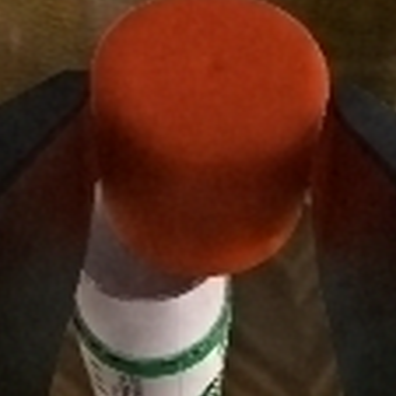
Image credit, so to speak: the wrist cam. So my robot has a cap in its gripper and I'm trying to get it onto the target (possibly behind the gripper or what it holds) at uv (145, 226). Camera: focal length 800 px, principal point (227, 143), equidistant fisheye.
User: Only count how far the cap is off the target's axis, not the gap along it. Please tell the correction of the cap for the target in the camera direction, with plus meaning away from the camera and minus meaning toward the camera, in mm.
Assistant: -0.9 mm
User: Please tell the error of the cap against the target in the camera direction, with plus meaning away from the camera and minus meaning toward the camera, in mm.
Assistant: +0.9 mm
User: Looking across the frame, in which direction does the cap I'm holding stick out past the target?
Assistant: To the right.
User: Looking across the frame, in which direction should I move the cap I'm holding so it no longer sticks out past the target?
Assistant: To the left.
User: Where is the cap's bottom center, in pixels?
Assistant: (202, 187)
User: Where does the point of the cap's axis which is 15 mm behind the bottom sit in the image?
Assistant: (207, 113)
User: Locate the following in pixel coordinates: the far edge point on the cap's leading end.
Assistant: (200, 109)
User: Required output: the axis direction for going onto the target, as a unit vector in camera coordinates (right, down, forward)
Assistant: [-0.05, 0.59, 0.80]
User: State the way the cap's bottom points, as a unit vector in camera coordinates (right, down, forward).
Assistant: [-0.06, 0.60, 0.80]
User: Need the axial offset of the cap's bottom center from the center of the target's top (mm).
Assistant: 7.9
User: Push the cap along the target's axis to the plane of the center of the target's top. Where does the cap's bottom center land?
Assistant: (200, 220)
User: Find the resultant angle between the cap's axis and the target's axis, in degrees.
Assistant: 1
